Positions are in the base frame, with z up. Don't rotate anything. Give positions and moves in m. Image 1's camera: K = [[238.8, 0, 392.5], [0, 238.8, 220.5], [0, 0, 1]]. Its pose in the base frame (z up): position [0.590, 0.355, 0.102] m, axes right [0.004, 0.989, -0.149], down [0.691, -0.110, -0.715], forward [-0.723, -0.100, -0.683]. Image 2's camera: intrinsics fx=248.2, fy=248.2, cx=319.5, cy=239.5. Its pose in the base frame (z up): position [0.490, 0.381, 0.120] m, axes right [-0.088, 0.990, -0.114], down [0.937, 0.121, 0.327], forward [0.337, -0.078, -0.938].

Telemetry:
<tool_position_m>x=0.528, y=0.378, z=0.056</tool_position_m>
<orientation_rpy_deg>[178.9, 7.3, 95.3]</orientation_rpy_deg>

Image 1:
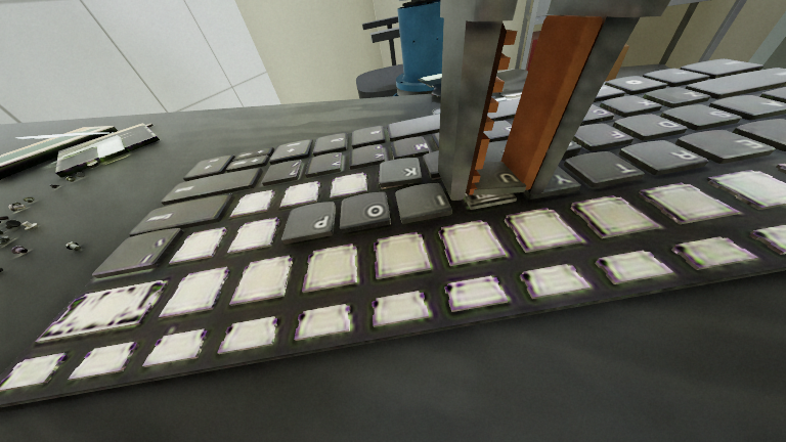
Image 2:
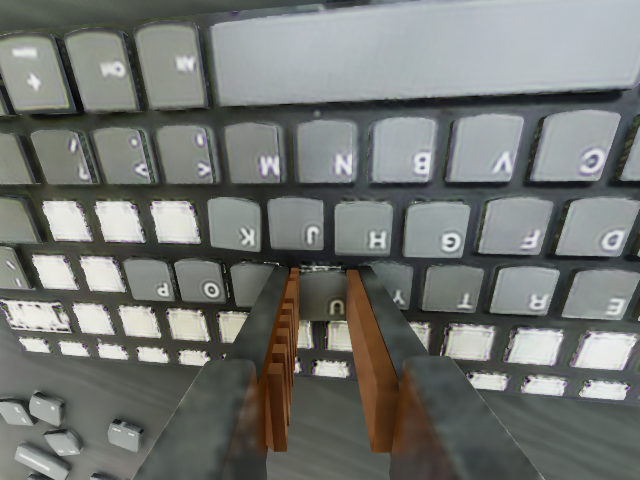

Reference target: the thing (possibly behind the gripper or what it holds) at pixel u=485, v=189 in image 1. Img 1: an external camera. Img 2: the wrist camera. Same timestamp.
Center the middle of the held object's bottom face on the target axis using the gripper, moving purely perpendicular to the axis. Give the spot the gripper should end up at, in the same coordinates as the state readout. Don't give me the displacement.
x=0.528, y=0.377, z=0.056
